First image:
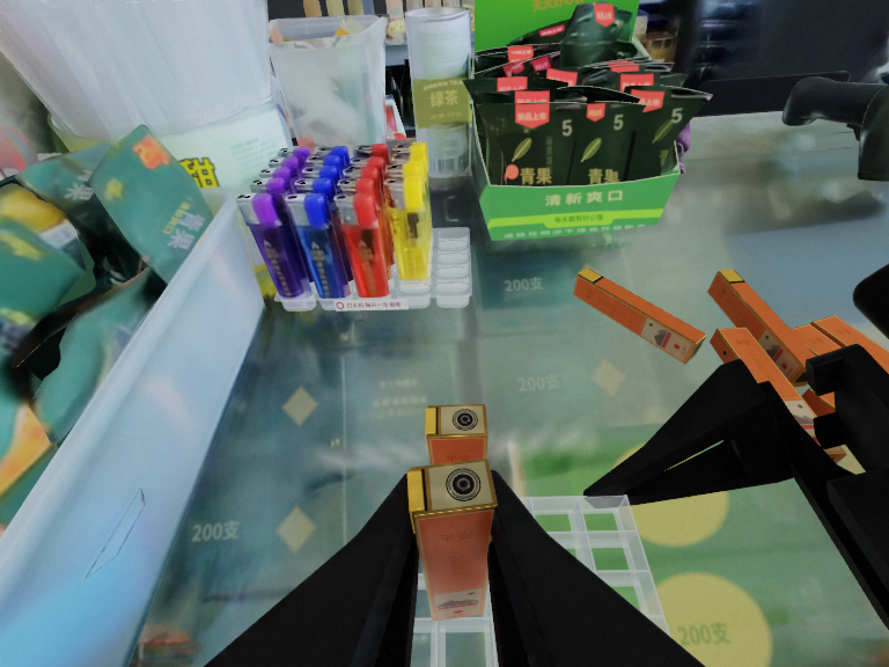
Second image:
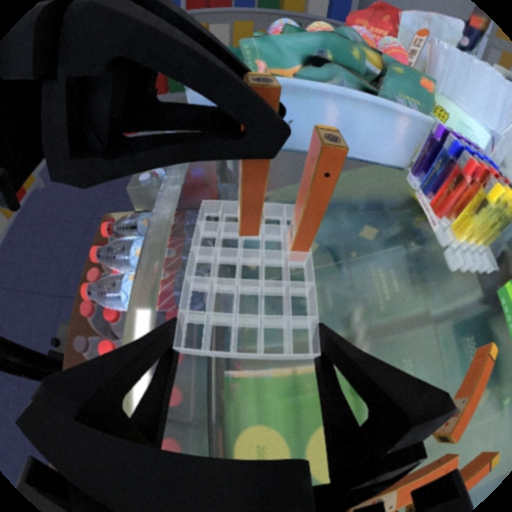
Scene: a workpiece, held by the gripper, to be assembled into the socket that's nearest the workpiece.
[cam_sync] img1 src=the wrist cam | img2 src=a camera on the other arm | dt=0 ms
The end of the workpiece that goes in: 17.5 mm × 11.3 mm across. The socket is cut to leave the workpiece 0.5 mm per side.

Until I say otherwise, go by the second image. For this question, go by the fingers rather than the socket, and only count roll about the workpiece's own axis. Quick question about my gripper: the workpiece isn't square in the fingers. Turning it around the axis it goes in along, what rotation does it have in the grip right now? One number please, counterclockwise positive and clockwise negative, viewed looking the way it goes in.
7°

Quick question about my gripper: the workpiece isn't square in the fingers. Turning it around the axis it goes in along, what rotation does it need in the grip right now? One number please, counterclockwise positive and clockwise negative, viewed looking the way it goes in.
-7°

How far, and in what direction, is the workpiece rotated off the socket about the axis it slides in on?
7 degrees counterclockwise

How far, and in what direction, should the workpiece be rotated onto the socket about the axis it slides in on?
7 degrees clockwise

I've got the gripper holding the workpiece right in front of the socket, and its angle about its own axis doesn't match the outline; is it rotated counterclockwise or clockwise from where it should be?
It's rotated 7° counterclockwise from where it should be.

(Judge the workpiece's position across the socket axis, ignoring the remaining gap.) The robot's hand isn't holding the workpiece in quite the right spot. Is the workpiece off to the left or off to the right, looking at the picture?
It's off to the left.

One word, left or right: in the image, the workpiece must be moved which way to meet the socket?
right

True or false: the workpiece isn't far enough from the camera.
False
